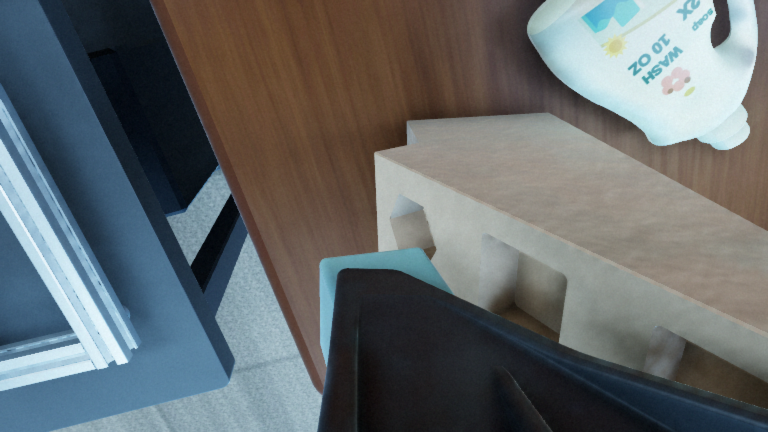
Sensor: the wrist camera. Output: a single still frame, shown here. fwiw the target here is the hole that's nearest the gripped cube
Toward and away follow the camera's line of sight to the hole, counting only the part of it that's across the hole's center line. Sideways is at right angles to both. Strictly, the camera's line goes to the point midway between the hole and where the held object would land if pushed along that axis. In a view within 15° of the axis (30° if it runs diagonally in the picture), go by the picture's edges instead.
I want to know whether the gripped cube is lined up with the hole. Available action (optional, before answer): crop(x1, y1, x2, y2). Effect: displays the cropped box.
crop(270, 52, 650, 432)
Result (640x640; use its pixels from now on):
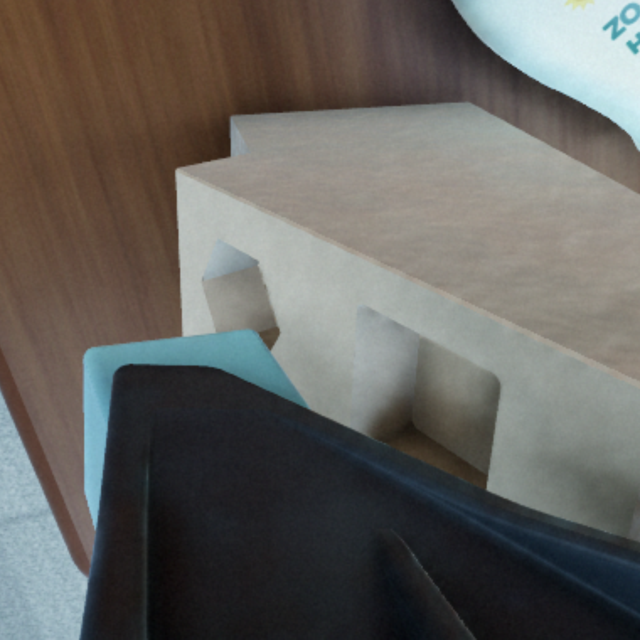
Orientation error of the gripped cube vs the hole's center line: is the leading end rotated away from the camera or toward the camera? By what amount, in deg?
Toward, 7°
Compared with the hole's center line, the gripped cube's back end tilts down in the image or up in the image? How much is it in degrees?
Up, 12°
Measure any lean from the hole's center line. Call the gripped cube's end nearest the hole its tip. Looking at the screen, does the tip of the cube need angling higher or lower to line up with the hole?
Higher
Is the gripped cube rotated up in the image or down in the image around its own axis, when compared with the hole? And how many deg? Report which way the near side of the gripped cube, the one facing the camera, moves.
Down, 5°
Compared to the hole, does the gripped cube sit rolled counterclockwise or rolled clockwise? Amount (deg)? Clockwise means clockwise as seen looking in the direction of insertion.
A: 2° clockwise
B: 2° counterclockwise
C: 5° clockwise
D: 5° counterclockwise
C
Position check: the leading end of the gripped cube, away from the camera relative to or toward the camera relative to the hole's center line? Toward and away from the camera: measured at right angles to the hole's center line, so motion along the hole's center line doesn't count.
Toward
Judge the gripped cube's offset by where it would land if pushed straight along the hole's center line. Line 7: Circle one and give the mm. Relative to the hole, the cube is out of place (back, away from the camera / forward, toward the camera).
Forward, toward the camera, 3.3 mm
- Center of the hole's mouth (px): [414, 420]
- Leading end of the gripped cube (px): [280, 450]
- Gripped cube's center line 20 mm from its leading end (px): [126, 476]
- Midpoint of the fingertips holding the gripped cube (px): [166, 452]
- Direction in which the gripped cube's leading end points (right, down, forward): [0.95, -0.09, 0.29]
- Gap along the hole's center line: 24.0 mm
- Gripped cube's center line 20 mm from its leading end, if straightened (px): [140, 508]
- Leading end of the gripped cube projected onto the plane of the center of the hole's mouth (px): [418, 392]
